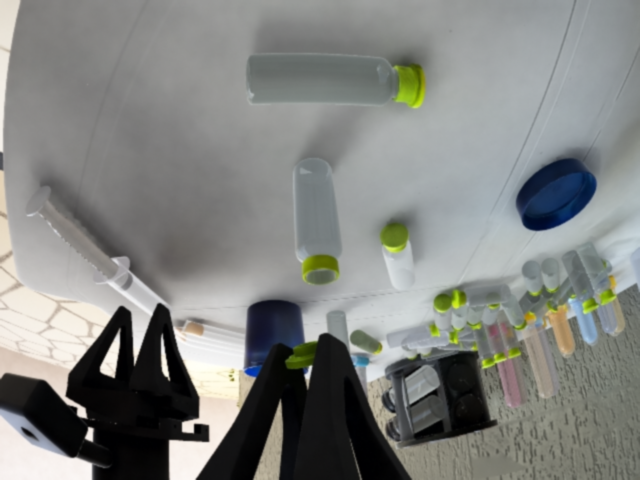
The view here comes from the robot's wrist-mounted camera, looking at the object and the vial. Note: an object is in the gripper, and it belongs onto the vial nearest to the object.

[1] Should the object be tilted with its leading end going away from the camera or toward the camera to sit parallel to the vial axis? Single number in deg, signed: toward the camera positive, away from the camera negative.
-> -24
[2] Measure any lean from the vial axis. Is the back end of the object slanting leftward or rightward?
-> It slants rightward.
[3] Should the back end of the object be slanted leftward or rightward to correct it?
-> It should be slanted leftward.
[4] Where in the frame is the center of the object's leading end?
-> [305, 344]
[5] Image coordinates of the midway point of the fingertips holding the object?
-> [308, 342]
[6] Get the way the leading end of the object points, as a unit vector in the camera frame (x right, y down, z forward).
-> [-0.27, -0.95, 0.17]
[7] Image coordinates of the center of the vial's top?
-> [321, 277]
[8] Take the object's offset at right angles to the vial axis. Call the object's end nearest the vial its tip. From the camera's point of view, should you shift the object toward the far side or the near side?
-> The near side
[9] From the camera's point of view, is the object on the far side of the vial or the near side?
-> The far side
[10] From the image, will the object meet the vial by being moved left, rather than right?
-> No
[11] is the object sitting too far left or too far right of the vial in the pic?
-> too far left
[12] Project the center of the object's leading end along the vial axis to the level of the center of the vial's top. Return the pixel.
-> [301, 282]
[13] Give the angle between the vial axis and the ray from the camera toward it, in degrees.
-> 62 degrees
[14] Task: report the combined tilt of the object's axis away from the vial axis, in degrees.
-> 26 degrees
